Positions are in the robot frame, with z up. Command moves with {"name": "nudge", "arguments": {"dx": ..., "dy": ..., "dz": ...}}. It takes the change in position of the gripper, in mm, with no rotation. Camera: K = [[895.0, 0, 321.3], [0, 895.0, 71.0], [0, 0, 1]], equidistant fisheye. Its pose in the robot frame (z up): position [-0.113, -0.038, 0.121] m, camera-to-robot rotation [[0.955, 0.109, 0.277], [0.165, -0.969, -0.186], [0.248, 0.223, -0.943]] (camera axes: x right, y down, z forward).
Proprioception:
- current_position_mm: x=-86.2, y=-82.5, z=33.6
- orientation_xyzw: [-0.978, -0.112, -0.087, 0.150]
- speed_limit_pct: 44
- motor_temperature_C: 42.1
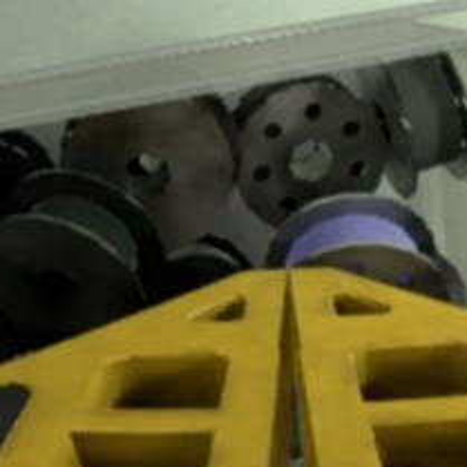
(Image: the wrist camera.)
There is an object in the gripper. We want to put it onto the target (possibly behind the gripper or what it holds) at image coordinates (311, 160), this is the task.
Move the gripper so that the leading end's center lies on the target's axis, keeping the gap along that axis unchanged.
{"name": "nudge", "arguments": {"dx": -2.6, "dy": 7.7, "dz": 0.0}}
